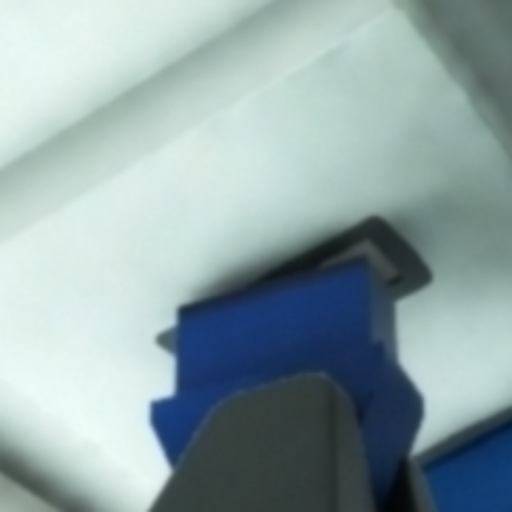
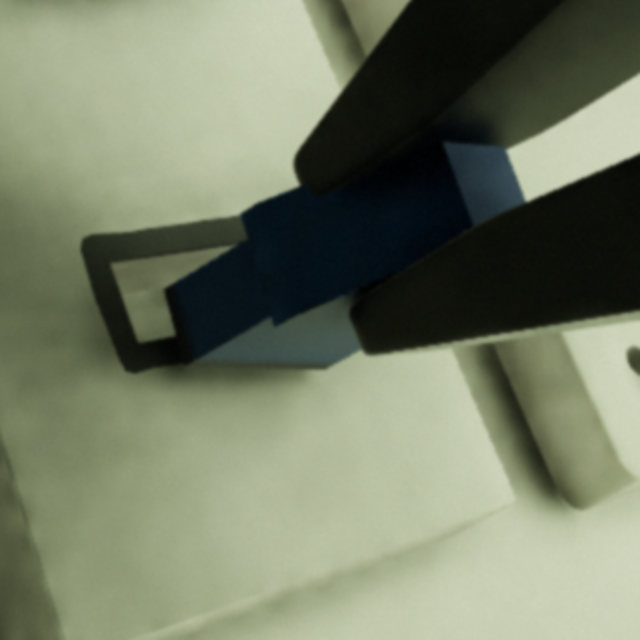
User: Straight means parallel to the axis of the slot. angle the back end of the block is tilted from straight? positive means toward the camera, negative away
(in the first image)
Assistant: -3°
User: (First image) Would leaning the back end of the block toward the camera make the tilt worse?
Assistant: No
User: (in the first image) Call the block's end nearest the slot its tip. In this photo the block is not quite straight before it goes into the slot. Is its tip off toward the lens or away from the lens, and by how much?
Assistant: Toward the lens, 3°
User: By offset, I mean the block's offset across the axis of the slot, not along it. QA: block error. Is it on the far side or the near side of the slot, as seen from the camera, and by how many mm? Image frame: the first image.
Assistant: Near side, 5.5 mm
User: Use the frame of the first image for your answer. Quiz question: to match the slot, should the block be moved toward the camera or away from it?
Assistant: Away from it
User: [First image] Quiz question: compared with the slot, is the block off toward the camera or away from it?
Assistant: Toward it
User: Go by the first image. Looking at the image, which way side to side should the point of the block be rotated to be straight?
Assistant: Left
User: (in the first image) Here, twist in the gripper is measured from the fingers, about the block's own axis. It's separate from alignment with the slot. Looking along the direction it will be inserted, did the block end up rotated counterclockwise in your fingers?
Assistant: No
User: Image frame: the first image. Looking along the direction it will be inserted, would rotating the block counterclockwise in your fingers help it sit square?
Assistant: Yes
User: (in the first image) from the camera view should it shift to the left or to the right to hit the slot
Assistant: to the right
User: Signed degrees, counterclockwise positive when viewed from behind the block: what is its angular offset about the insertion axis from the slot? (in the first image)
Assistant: -6
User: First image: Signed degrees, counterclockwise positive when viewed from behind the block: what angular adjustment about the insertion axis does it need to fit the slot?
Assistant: +6
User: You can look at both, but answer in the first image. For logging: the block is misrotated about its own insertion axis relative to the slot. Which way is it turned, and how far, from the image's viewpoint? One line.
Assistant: clockwise 6 degrees
